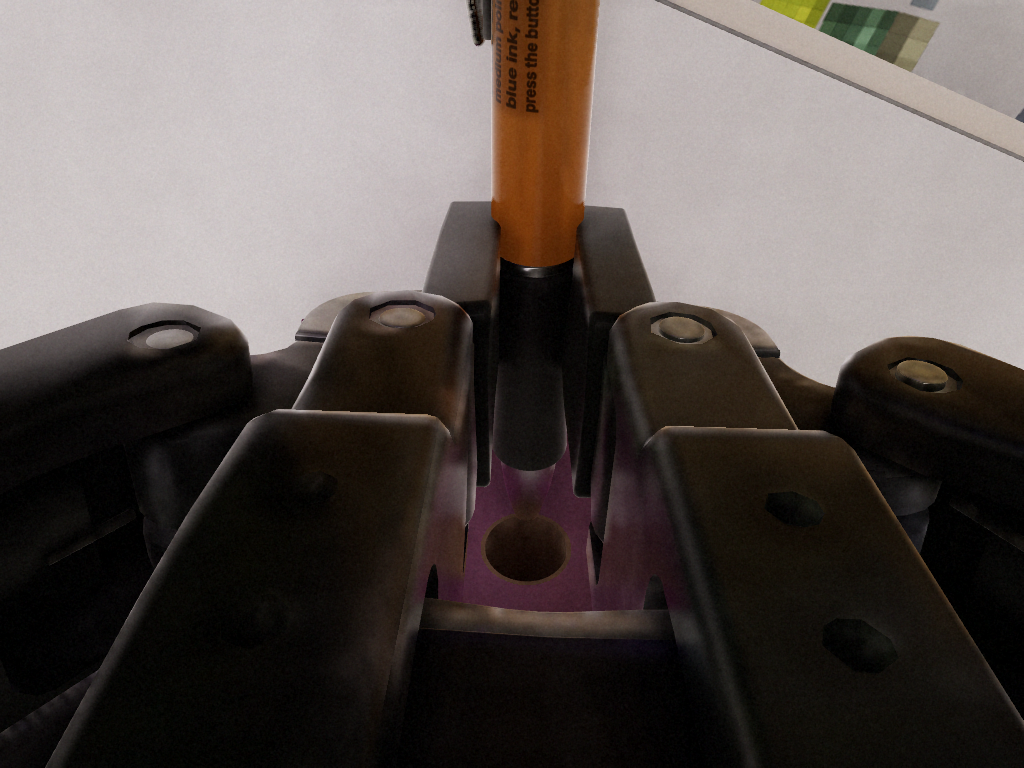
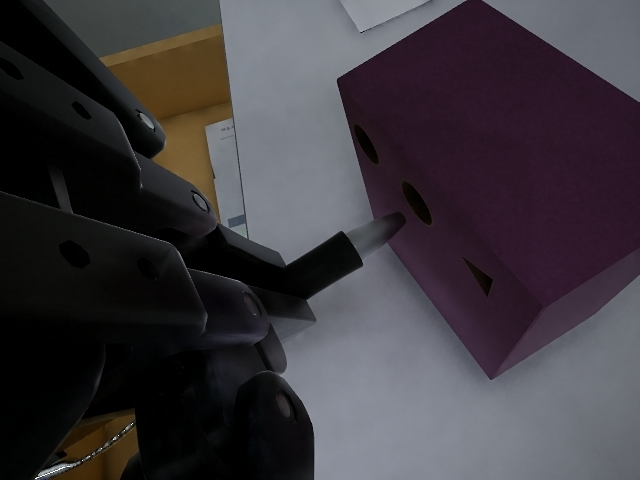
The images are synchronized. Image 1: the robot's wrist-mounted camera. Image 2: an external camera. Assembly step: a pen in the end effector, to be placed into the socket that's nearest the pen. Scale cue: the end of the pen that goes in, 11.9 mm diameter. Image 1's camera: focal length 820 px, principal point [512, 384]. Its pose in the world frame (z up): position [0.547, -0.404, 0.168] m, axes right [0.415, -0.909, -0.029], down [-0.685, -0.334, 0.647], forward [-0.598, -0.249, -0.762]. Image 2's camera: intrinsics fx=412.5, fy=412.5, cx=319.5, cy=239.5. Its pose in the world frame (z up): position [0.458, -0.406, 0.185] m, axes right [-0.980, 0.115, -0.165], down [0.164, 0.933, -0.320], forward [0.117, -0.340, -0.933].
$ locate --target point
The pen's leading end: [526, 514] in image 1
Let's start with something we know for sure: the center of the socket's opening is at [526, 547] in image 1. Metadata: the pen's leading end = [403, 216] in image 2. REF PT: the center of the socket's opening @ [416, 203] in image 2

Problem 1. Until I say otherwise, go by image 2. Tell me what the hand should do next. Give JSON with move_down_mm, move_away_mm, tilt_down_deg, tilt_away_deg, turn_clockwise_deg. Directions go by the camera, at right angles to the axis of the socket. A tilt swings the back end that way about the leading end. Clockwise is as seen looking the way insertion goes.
{"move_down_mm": -1.3, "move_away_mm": -3.6, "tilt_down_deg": 0, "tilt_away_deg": 0, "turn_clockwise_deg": 0}
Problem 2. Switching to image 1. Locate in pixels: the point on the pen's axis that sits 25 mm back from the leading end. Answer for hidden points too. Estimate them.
[530, 407]
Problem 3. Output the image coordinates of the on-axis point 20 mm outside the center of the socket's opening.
[529, 466]
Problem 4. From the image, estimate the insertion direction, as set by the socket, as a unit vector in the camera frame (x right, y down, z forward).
[-0.01, 0.76, 0.65]
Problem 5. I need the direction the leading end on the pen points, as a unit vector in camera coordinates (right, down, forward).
[-0.01, 0.76, 0.65]
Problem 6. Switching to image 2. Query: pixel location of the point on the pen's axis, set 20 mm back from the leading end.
[343, 253]
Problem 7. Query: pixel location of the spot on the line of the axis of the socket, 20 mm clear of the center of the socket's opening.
[354, 241]
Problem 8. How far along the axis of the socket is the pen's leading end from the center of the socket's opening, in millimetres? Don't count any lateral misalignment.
4 mm
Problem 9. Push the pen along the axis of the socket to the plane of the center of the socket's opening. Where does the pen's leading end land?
[415, 208]
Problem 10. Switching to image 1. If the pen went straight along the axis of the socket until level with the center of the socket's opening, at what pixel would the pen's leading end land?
[525, 530]
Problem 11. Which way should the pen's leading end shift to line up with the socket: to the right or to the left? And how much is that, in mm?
0 mm
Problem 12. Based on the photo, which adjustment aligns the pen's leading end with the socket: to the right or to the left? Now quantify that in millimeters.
0 mm
